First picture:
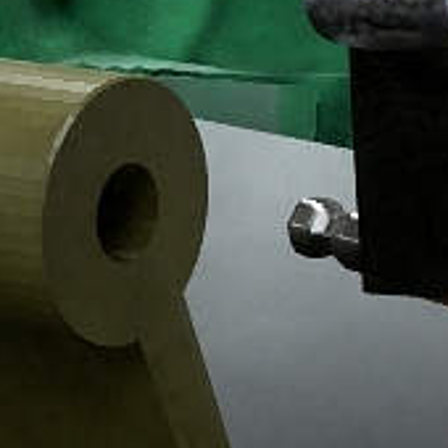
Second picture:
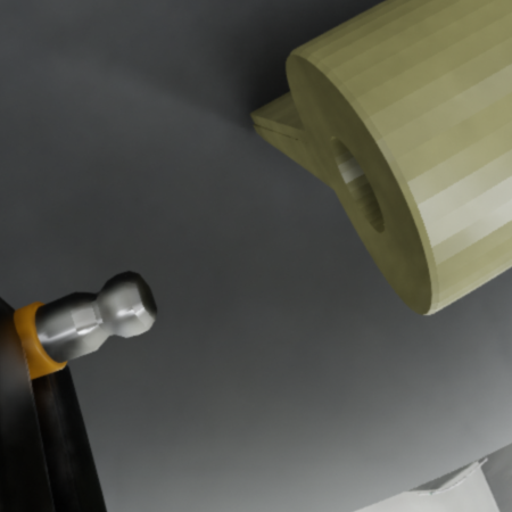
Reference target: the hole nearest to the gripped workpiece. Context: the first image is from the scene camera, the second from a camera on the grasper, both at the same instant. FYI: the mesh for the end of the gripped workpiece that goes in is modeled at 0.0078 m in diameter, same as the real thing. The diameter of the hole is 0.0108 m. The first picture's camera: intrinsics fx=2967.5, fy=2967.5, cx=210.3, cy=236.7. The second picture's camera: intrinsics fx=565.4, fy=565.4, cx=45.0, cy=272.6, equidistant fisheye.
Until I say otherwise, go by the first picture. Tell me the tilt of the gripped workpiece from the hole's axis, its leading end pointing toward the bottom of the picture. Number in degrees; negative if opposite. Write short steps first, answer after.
Leading end at (300, 222)
10 mm back along its center line: (382, 246)
If it were straight, that would be at (383, 235)
The difference has a component of 10.6 px toward the bottom of the picture
At about 10.13 px/mm, that's 10.6 / 10.13 = 1.0 mm
Its tail end leans asin(1.0 / 10) = 6° that way, so its leading end points toward the top of the picture
Answer: -6
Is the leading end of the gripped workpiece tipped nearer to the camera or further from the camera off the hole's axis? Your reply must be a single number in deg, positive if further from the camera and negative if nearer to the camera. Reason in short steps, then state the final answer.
If it were straight, the gripped workpiece would be seen about 56° from end-on
It's seen about 57° from end-on
Its tail end leans 57 - 56 = 1° further from the camera, so its leading end points nearer to the camera
Answer: -1
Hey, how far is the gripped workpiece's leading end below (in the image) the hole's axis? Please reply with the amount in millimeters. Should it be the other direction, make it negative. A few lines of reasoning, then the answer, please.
Leading end at (300, 222), hole at (127, 212)
Gap along the axis ≈ 23.9 mm
Pushed straight in, it lands at (114, 194)
Its miss has a component of 16.1 px toward the top of the picture
Scale that way ≈ 9.46 px/mm
Offset = 16.1 / 9.46 = 1.7 mm
Answer: -1.7
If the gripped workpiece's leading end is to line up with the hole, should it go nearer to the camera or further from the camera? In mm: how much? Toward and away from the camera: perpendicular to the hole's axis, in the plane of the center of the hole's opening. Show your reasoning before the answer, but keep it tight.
The first picture: leading end at (300, 222), hole at (127, 212)
The second picture: leading end at (147, 296), hole at (357, 185)
Let g be the gap along the axis, d the offset away from the first picture's camera, and s the offset downward in the first picture
s ≈ -1.7 mm
In the first picture it looks 17.3 mm out along the axis: 0.8 g + 0.6 d = 17.3
In the second picture it looks 22.7 mm out along the axis: 0.98 g + 0.18 d + 0.11 s = 22.7
Solving: g = 23.9 mm, d = -3.1 mm
Answer: Further, 3.1 mm
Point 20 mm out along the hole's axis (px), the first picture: (282, 236)
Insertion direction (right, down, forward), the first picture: [-0.80, -0.13, 0.58]
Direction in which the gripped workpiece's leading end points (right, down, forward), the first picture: [-0.79, -0.23, 0.57]
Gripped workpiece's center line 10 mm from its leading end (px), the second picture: (62, 330)
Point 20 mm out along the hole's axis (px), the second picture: (186, 276)
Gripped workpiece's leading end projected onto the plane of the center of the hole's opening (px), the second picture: (363, 181)
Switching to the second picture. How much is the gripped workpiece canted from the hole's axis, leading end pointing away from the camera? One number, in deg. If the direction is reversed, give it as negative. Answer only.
-4
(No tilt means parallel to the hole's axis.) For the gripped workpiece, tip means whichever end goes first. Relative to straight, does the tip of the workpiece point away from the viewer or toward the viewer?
toward
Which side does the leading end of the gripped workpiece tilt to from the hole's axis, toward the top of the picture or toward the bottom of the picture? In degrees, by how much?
Down, 5°
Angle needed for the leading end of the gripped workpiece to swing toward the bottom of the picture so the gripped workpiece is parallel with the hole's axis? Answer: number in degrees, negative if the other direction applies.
-5
